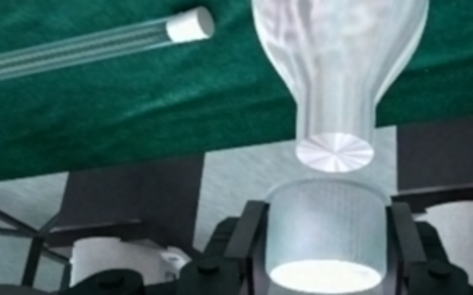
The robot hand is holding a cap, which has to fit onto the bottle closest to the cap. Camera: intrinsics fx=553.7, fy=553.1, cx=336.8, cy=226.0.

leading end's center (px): [328, 201]
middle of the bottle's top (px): [334, 154]
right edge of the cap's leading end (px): [390, 203]
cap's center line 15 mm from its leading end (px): [326, 252]
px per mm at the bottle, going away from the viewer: 1.5
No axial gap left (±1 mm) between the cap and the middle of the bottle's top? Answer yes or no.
no
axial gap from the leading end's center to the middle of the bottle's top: 28.6 mm
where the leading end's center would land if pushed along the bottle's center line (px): [331, 114]
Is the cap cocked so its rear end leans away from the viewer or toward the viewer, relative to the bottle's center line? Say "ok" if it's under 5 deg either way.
ok
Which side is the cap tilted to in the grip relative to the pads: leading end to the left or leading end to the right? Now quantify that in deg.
0 deg
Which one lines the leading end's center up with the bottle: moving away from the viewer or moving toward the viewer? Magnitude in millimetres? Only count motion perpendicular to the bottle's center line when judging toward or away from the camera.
away, 23.8 mm
